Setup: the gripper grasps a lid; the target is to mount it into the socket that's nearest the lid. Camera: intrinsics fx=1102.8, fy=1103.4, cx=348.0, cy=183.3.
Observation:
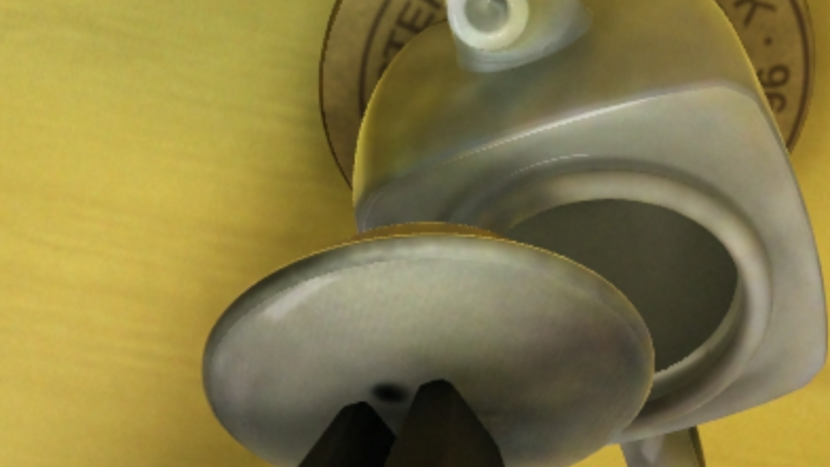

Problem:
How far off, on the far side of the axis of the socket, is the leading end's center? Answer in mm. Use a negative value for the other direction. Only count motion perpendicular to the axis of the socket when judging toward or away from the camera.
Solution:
-12.7
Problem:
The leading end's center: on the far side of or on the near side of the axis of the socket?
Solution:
near side
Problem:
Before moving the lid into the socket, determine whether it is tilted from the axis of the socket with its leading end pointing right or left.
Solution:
left
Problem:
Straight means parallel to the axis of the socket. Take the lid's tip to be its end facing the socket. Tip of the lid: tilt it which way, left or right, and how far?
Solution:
2° to the right
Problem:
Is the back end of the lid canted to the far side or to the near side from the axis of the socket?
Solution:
far side
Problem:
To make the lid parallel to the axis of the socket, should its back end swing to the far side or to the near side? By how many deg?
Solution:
near side, 14°
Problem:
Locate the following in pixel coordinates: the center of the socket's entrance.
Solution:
[600, 319]
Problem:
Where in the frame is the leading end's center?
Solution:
[422, 310]
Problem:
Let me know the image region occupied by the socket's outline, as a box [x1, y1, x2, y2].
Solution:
[456, 200, 748, 421]
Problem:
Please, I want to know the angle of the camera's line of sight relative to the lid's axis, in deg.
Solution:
54°
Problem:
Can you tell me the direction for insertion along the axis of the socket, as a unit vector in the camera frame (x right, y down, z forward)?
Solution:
[0.09, -0.55, 0.83]
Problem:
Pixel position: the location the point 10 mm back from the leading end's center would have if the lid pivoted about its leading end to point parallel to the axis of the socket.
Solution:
[420, 363]
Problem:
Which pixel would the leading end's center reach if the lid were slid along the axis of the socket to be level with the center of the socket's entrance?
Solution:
[425, 256]
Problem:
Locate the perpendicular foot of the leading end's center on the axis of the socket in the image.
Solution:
[609, 376]
